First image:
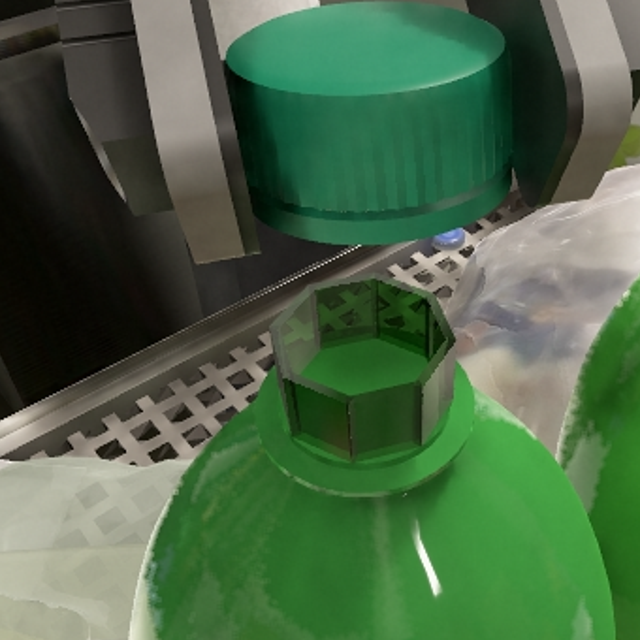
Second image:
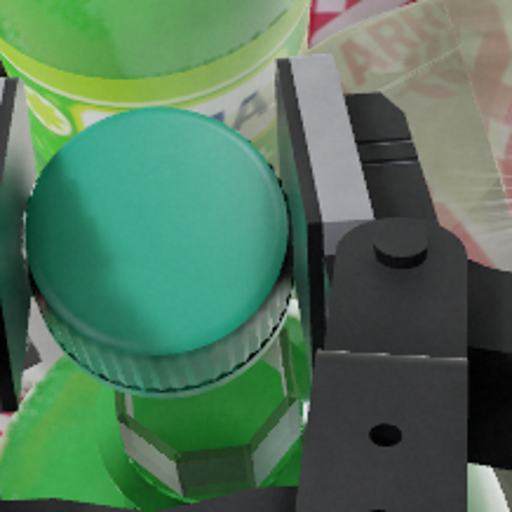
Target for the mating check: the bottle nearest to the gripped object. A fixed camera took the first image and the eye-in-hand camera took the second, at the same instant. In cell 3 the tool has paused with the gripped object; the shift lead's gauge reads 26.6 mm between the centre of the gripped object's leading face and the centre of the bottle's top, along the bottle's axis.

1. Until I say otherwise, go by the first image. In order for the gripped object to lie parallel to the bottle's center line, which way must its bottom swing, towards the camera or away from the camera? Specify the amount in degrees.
away, 9 degrees
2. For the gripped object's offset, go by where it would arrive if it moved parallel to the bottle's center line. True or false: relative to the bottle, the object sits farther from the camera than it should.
False
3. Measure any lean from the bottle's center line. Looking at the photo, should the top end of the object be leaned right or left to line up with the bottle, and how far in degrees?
Right, 3°
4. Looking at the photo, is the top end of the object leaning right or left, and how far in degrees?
Left, 3°
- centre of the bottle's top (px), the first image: [363, 333]
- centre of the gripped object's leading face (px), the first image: [379, 178]
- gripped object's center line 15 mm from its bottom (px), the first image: [367, 50]
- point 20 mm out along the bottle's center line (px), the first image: [356, 218]
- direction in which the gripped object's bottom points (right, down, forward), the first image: [0.02, 0.80, 0.60]
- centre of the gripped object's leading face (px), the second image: [163, 270]
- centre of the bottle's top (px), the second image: [202, 372]
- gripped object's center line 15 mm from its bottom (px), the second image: [155, 228]
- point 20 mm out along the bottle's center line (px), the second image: [190, 305]
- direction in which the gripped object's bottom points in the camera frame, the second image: [0.11, 0.44, 0.89]
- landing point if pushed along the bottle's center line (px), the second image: [182, 364]
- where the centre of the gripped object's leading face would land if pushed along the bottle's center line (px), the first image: [384, 337]
